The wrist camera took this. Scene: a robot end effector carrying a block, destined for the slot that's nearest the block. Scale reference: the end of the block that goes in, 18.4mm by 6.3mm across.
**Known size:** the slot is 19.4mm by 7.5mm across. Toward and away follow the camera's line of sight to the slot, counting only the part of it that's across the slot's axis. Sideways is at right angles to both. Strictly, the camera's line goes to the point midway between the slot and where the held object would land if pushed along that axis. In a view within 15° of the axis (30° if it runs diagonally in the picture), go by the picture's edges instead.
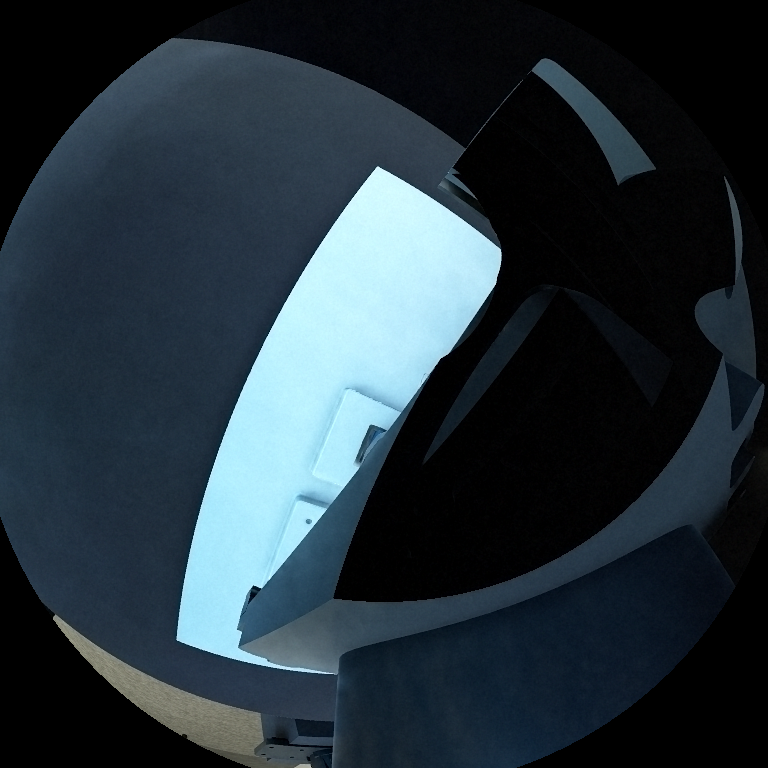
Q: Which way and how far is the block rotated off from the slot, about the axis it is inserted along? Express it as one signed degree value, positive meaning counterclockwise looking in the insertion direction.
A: -3.1°

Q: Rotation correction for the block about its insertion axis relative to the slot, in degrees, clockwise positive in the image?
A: -3.1

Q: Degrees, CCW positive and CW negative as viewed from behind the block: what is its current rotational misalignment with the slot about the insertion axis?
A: -3.1°
